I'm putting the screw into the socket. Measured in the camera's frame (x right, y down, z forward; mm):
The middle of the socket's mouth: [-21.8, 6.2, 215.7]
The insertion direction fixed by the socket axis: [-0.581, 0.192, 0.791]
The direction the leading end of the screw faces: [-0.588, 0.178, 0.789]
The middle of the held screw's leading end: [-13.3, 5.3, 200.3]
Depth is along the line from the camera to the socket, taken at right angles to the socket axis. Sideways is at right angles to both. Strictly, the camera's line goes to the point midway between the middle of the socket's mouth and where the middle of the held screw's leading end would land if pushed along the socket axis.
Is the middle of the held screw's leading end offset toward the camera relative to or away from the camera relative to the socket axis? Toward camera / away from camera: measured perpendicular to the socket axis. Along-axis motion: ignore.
Toward
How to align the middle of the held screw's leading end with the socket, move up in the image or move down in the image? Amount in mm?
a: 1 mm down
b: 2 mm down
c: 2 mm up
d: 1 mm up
c
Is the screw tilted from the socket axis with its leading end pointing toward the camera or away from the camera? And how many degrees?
0.2° toward
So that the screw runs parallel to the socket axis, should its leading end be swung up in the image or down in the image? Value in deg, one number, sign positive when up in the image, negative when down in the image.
-0.9
